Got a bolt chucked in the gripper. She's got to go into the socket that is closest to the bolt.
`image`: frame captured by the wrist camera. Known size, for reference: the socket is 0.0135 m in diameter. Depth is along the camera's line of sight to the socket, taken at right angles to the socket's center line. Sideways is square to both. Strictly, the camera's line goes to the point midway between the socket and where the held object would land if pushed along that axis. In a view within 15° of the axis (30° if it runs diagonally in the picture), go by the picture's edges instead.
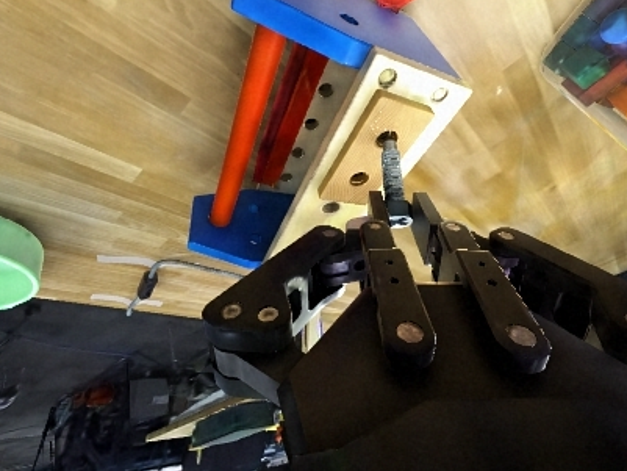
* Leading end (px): (389, 143)
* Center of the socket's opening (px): (387, 139)
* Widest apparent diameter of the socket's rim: 23 px
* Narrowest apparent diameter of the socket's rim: 16 px
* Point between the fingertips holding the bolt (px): (396, 207)
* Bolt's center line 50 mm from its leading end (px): (396, 220)
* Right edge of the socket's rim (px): (397, 134)
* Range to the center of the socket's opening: 19.9 cm
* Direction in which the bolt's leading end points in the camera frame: [-0.01, -0.91, 0.42]
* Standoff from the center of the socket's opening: 3.1 mm
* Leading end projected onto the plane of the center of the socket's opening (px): (388, 139)
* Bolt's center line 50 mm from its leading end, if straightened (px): (418, 207)
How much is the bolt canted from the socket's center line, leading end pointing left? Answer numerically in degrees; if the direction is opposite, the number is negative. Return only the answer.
-16
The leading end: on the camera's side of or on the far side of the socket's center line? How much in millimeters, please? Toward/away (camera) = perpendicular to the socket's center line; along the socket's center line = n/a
Far side, 0.4 mm
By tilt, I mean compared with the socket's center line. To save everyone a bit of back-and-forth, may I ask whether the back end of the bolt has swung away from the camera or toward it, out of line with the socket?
Away
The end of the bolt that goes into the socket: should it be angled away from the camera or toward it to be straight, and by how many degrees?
Away from the camera, 9°
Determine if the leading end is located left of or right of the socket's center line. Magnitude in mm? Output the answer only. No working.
Right, 0.5 mm
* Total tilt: 18 degrees
